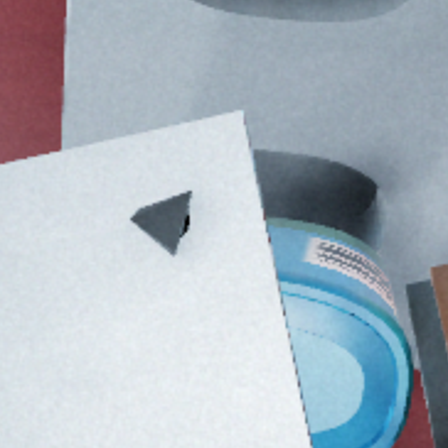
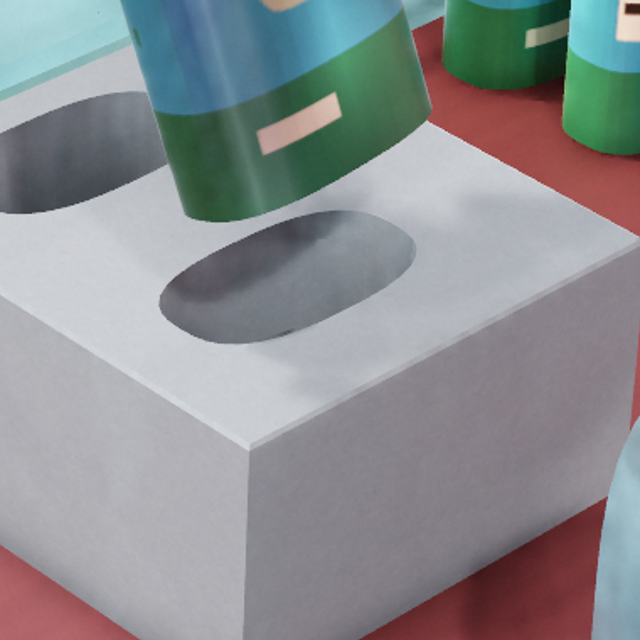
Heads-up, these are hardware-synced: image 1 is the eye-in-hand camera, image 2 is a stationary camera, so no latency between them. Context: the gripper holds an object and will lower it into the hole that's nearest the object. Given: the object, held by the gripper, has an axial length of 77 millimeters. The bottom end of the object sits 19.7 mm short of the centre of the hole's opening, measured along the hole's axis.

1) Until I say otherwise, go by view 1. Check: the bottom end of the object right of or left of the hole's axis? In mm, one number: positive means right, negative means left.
0

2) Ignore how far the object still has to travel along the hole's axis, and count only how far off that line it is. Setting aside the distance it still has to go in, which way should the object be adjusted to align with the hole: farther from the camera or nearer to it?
Nearer

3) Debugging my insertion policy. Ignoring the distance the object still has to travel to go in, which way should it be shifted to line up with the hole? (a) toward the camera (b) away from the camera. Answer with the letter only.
a

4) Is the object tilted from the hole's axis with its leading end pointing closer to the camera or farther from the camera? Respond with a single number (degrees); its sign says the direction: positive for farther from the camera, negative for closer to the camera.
20

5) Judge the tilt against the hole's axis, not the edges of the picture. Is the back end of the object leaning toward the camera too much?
Yes
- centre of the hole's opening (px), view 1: (260, 215)
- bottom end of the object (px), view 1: (259, 286)
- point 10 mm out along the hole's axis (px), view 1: (260, 242)
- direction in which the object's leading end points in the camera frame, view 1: [0.06, -0.21, 0.98]
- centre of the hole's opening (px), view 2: (289, 275)
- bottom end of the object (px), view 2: (308, 158)
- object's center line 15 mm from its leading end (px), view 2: (278, 54)
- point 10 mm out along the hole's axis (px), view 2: (291, 212)
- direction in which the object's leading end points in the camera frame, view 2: [0.25, 0.88, 0.40]
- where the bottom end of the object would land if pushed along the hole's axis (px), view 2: (303, 283)
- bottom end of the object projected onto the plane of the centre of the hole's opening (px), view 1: (259, 230)
